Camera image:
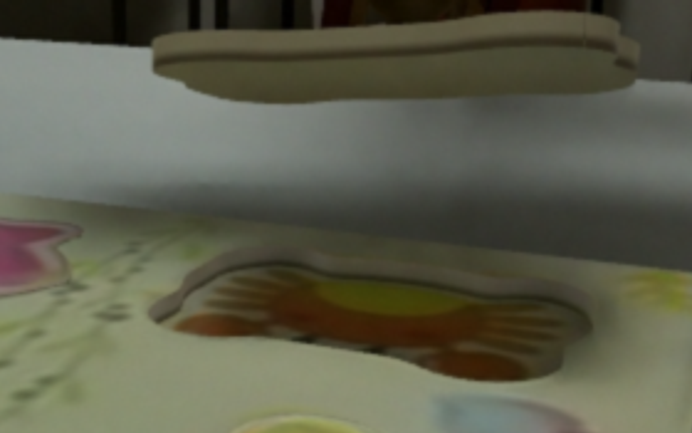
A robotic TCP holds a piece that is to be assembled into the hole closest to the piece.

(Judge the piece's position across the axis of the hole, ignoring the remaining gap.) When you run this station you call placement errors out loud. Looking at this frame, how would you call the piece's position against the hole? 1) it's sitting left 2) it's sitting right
2

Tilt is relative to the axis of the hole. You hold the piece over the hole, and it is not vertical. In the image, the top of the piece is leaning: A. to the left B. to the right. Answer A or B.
A

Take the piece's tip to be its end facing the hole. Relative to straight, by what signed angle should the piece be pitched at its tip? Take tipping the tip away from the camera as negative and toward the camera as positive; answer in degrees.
-15.9°

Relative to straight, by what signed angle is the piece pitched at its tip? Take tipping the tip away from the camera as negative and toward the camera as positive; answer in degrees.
+15.9°
